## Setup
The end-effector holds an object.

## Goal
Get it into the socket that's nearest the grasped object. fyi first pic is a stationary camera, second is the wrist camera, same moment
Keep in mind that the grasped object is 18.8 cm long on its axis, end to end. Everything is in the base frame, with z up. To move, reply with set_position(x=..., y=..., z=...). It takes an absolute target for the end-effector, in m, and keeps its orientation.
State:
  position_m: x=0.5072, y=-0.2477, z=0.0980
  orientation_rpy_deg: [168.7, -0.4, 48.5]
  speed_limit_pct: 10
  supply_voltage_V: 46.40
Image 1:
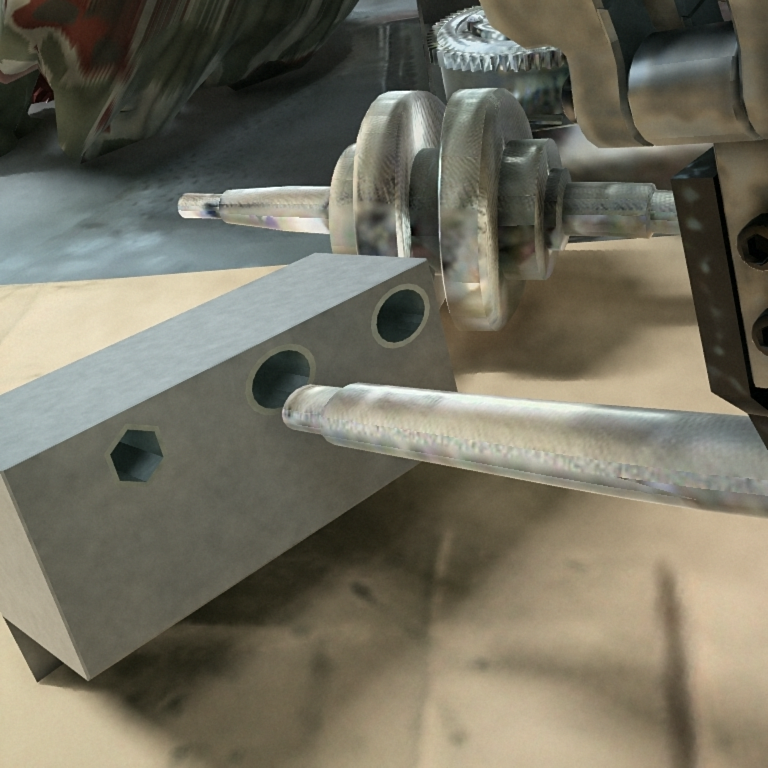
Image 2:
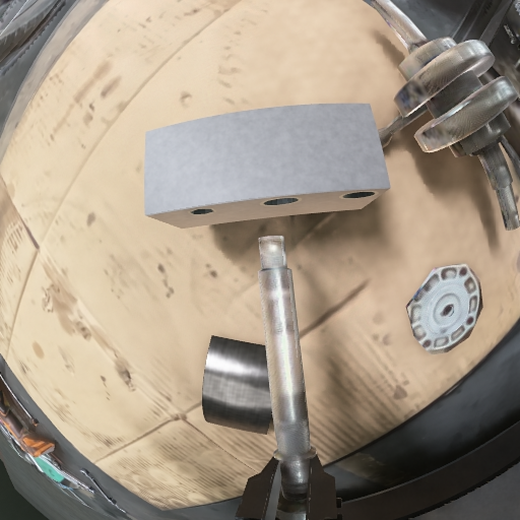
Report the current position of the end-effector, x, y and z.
x=0.5072, y=-0.2477, z=0.0980
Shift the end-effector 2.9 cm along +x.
set_position(x=0.5362, y=-0.2477, z=0.0980)
